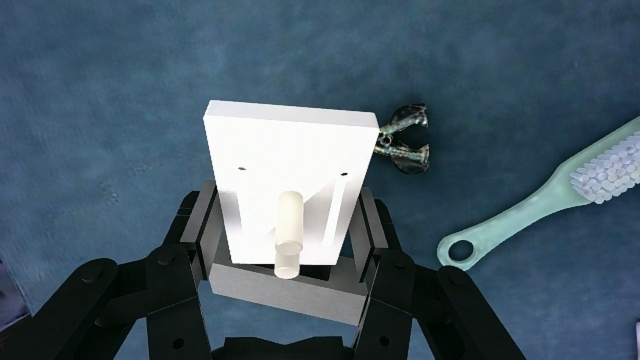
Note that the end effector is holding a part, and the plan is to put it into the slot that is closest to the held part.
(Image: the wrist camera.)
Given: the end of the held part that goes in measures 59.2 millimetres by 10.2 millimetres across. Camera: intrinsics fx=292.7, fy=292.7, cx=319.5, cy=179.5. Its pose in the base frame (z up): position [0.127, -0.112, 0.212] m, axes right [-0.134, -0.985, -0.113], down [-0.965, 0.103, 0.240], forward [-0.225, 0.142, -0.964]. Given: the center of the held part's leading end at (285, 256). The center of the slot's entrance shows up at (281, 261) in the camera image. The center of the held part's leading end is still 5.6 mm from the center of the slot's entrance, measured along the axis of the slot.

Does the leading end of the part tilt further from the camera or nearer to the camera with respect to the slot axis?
Further

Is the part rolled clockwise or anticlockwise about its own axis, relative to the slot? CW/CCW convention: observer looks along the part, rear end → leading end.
Anticlockwise

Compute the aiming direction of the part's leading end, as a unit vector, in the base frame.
[-0.81, 0.29, -0.51]

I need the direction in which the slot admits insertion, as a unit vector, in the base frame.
[-0.85, 0.27, -0.45]

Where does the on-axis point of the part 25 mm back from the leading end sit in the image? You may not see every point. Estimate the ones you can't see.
(287, 232)

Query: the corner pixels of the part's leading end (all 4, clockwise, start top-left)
(235, 247), (334, 249), (335, 265), (232, 263)

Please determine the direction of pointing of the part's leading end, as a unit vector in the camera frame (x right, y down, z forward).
[-0.12, 0.69, 0.72]

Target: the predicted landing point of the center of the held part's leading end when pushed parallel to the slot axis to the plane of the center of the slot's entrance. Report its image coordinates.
(285, 261)
